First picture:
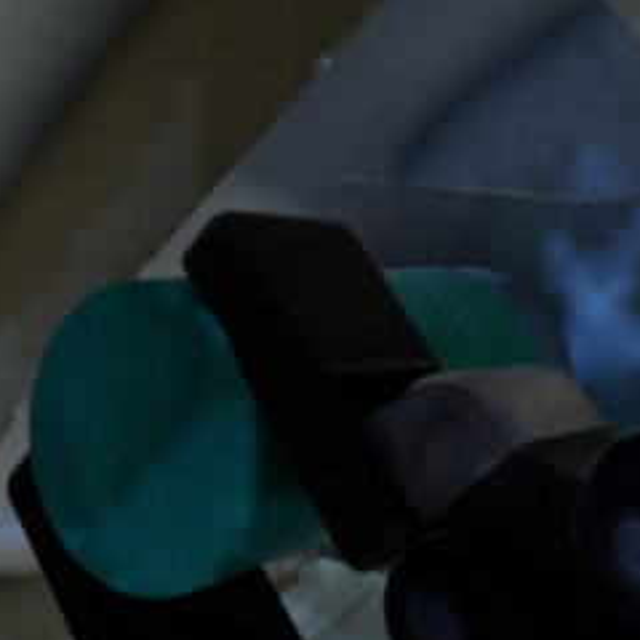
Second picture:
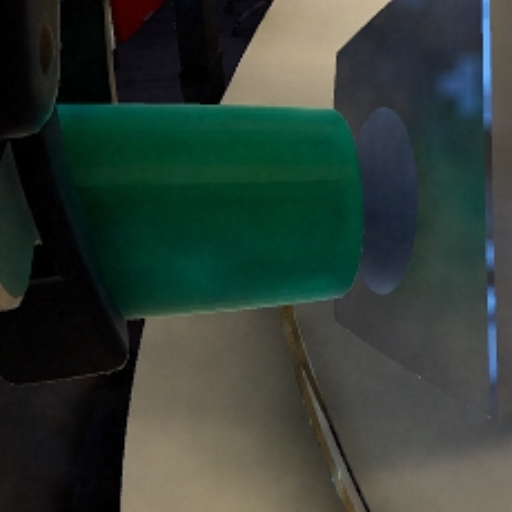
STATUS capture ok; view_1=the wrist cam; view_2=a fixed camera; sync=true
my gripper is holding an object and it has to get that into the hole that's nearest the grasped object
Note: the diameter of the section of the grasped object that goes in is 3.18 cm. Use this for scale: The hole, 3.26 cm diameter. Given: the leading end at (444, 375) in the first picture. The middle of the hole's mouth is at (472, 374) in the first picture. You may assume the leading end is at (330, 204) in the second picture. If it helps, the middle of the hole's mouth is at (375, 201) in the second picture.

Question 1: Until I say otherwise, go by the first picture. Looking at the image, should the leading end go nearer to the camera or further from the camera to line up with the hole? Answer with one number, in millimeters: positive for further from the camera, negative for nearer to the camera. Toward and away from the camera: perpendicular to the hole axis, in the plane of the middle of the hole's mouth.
-0.4
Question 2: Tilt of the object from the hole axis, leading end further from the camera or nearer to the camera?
nearer
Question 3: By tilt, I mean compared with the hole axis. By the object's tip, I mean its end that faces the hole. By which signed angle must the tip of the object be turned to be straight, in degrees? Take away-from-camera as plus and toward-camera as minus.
+3°
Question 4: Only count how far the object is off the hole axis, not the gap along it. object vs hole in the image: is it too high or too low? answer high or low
high
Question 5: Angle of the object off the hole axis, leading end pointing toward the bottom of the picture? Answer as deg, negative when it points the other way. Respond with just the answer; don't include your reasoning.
0
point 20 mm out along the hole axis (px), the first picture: (407, 388)
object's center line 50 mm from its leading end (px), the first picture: (203, 426)
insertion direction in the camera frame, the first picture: [0.42, 0.04, 0.91]
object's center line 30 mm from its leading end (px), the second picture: (152, 210)
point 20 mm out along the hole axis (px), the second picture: (262, 199)
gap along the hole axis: 8.1 mm
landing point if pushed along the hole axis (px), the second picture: (374, 204)
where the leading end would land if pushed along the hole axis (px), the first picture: (468, 370)
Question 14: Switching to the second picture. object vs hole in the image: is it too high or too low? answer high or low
low
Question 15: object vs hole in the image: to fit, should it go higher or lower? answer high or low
high
